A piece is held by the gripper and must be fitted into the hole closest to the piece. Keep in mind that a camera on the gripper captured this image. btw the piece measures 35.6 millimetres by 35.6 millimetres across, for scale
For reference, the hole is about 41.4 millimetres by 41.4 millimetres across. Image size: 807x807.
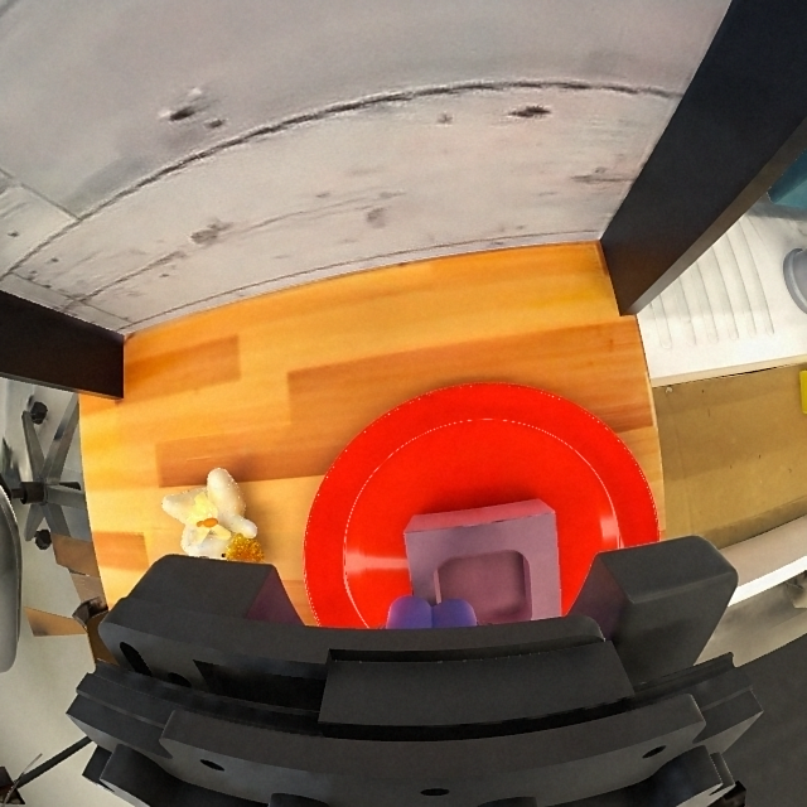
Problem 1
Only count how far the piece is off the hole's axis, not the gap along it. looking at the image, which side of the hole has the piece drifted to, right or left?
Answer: left
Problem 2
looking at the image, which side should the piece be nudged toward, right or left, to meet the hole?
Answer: right
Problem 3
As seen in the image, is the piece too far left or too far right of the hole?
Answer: Too far left
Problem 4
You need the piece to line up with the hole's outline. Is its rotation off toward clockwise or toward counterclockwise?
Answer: It's off toward clockwise.
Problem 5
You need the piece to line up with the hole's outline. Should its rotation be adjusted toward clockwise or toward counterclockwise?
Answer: It should be adjusted toward counterclockwise.
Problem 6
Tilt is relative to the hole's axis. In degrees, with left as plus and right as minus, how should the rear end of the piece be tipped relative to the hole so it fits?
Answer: +5°
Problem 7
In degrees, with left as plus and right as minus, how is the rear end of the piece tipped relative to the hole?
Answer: -5°
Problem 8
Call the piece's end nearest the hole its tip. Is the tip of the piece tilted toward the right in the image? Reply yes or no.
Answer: no
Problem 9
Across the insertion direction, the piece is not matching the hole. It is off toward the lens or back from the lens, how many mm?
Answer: Back from the lens, 14 mm.
